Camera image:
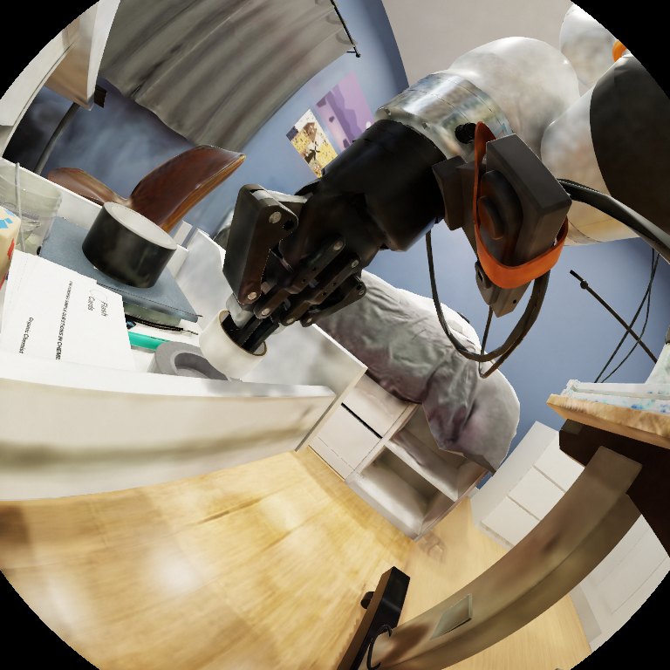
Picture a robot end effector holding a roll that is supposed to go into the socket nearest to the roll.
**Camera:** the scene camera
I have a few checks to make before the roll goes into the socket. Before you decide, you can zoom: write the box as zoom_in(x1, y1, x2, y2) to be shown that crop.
zoom_in(150, 310, 300, 460)
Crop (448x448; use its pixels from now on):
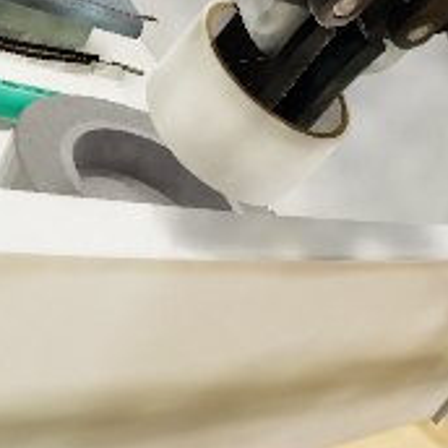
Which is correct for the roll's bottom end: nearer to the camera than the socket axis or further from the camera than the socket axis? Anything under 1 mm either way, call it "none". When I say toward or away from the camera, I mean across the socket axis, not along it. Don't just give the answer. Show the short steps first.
Lower end at (222, 131), socket at (156, 186)
Gap along the axis ≈ 26.1 mm
Pushed straight in, it lands at (175, 213)
Its miss has a component of 13.3 px nearer to the camera
Scale that way ≈ 1.81 px/mm
Offset = 13.3 / 1.81 = 7.3 mm
Answer: Nearer
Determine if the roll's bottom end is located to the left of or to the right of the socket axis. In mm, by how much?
7.7 mm right
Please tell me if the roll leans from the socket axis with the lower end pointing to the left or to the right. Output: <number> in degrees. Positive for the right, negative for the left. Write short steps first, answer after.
Lower end at (222, 131)
10 mm back along its center line: (246, 104)
If it were straight, that would be at (241, 98)
The difference has a component of 6.6 px to the right
At about 4.16 px/mm, that's 6.6 / 4.16 = 1.6 mm
Its upper end leans asin(1.6 / 10) = 9° that way, so its lower end points to the left
Answer: -9
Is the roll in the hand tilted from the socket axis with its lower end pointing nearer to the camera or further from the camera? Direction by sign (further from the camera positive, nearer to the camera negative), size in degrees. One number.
9
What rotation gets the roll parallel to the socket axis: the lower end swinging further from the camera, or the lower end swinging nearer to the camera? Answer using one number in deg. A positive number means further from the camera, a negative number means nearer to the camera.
-9
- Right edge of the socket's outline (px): (235, 233)
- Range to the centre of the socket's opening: 22.6 cm
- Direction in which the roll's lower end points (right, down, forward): [-0.72, 0.66, 0.21]
